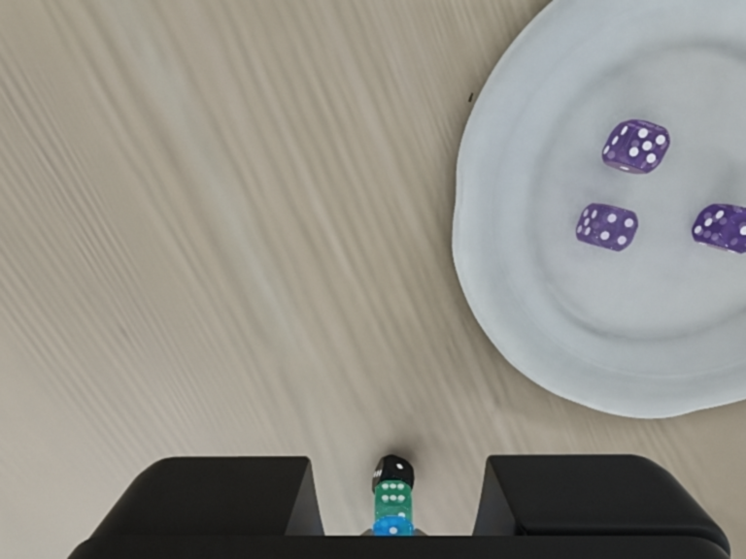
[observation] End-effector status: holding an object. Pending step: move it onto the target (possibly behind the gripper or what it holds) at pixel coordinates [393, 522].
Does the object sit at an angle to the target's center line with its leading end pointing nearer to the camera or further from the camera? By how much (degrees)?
further, 0.4°
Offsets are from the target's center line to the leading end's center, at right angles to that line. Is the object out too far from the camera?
No
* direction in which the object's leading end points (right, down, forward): [0.03, -0.22, 0.97]
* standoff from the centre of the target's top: 5.4 mm
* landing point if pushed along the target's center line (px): (392, 518)
